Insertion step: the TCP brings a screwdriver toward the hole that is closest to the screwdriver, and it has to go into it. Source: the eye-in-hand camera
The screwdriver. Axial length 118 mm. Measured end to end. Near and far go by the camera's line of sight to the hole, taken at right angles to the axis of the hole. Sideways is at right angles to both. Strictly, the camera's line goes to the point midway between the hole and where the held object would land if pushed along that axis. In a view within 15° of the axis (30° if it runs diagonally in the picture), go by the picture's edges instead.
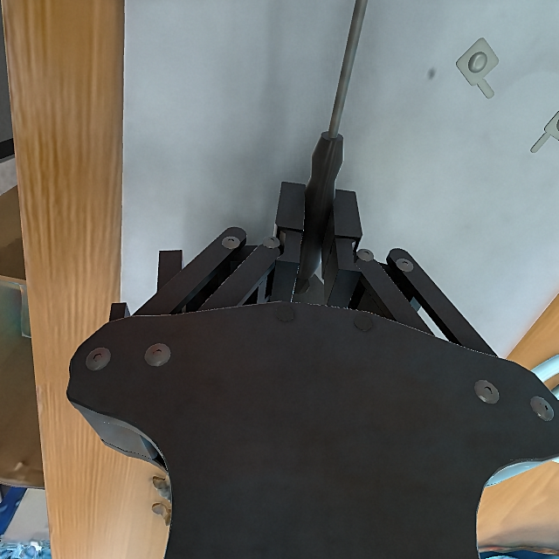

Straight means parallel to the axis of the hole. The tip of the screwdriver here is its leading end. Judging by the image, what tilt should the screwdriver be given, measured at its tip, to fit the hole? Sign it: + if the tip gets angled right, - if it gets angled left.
-14°

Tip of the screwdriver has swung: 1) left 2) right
2

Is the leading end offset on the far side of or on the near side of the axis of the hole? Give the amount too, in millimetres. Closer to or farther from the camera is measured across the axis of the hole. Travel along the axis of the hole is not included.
4.6 mm to the far side

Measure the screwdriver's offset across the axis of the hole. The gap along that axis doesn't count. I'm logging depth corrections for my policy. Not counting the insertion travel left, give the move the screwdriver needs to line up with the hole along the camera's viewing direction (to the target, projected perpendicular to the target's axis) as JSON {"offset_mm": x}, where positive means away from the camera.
{"offset_mm": -4.6}
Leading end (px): (302, 273)
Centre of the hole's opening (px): (292, 279)
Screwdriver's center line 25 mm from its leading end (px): (314, 215)
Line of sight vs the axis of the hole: 48 deg
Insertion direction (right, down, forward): [-0.36, 0.64, 0.68]
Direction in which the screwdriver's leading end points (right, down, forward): [-0.11, 0.70, 0.71]

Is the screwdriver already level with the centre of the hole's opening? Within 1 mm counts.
Yes
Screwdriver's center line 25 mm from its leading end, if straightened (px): (334, 221)
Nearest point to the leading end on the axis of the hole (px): (293, 278)
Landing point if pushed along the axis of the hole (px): (301, 274)
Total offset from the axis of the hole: 4.9 mm
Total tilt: 15 deg
